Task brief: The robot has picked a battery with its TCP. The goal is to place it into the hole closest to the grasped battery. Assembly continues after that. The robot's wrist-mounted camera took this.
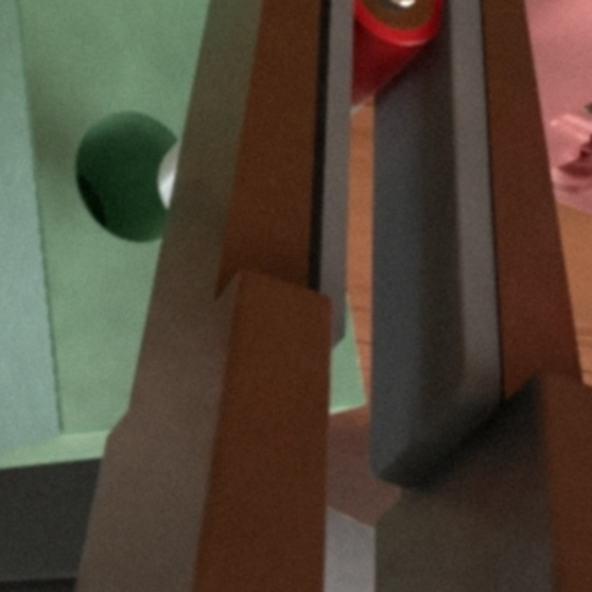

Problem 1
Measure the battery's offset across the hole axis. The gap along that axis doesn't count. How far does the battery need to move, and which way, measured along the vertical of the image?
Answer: 4.5 mm toward the top

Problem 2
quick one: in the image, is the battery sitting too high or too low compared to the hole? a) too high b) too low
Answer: b

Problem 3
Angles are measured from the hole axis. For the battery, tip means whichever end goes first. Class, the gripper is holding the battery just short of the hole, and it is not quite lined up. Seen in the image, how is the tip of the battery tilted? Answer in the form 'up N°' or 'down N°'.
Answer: down 10°

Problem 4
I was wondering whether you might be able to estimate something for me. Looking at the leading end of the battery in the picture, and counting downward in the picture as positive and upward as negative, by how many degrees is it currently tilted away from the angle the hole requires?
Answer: +10°

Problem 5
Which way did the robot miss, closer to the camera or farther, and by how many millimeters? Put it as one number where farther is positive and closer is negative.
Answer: -2.2 mm

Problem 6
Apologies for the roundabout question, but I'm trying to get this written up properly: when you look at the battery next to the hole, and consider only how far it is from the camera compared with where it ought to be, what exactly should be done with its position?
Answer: Move it farther from the camera
